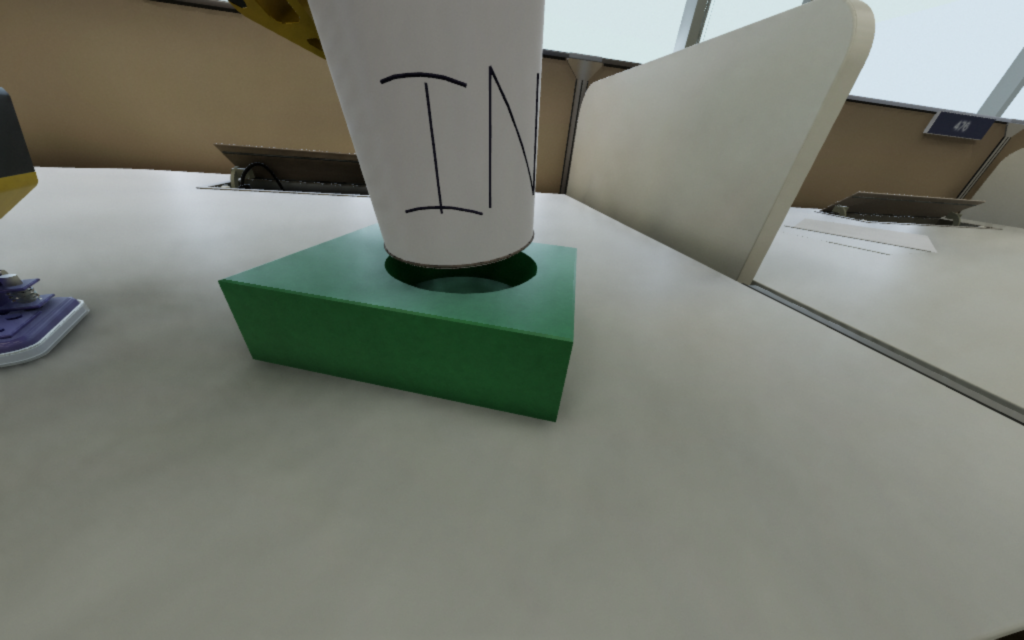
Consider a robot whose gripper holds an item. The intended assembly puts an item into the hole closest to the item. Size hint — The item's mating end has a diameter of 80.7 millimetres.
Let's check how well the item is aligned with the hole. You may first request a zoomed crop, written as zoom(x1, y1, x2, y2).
zoom(290, 0, 770, 480)
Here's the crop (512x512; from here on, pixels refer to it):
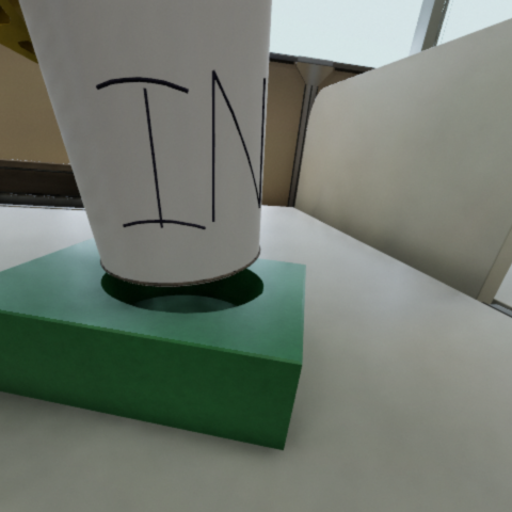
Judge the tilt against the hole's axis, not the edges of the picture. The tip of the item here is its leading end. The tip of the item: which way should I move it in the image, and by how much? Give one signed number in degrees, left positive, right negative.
6°
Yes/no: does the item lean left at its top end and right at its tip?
yes
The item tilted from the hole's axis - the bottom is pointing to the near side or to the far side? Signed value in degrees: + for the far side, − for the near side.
5
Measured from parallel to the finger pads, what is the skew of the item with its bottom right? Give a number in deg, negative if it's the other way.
-2
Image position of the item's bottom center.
[182, 253]
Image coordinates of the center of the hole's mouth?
[185, 278]
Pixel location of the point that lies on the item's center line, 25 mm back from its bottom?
[176, 201]
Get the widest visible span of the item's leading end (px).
159 px
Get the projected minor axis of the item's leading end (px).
59 px
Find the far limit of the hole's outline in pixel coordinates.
[185, 256]
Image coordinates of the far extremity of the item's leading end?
[182, 229]
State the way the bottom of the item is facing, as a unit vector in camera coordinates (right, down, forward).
[0.02, 0.80, 0.60]
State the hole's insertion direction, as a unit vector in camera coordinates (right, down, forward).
[-0.08, 0.86, 0.51]
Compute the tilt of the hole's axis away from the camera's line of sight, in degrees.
70 degrees
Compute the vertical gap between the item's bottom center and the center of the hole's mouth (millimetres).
14 mm
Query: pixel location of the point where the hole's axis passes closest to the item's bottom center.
[185, 253]
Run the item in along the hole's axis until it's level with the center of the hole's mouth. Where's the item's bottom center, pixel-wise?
[183, 278]
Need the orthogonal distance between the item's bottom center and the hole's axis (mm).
1 mm
